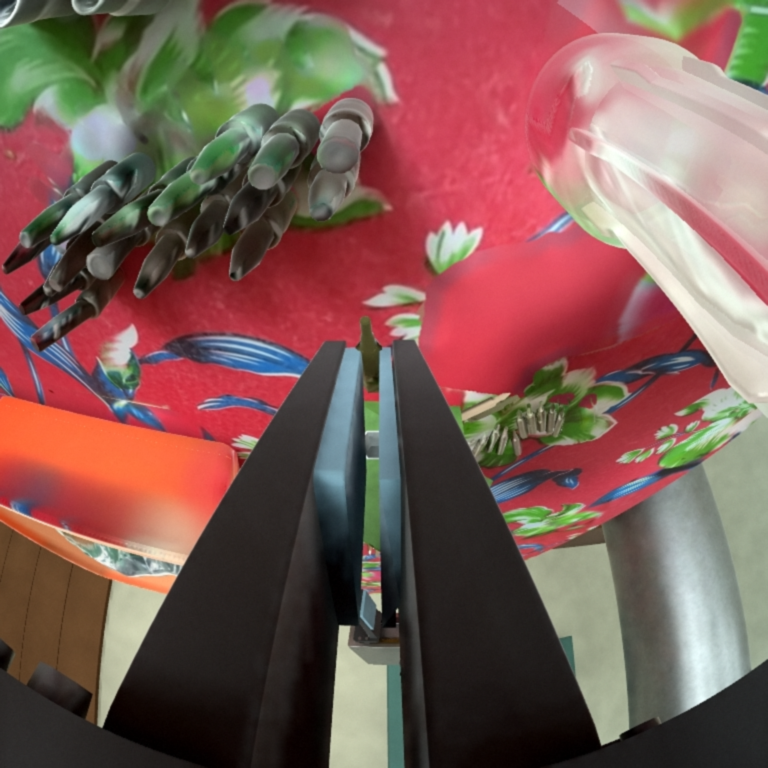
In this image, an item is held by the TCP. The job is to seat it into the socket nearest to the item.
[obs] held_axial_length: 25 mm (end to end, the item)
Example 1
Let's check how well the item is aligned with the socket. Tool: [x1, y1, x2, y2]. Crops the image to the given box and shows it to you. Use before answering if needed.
[260, 250, 490, 480]
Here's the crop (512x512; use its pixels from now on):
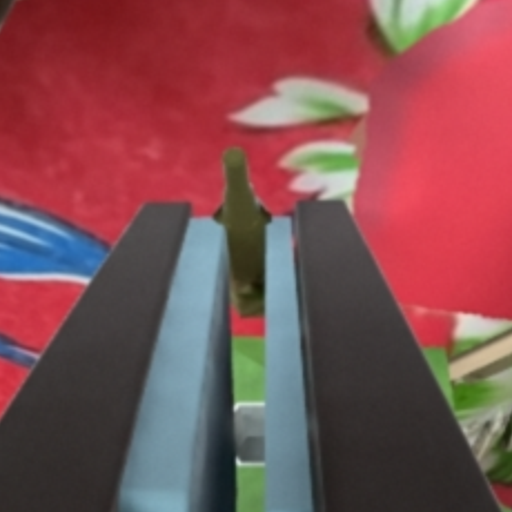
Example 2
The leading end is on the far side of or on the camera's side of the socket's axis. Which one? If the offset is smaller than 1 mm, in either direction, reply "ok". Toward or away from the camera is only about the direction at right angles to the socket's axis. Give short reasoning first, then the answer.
Leading end at (253, 302), socket at (259, 433)
Gap along the axis ≈ 33.5 mm
Pushed straight in, it lands at (268, 408)
Its miss has a component of 23.5 px away from the camera
Scale that way ≈ 7.11 px/mm
Offset = 23.5 / 7.11 = 3.3 mm
Answer: far side
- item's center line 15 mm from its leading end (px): (242, 225)
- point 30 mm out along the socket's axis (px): (243, 349)
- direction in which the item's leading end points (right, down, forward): [0.03, 0.42, 0.90]
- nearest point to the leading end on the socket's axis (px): (241, 335)
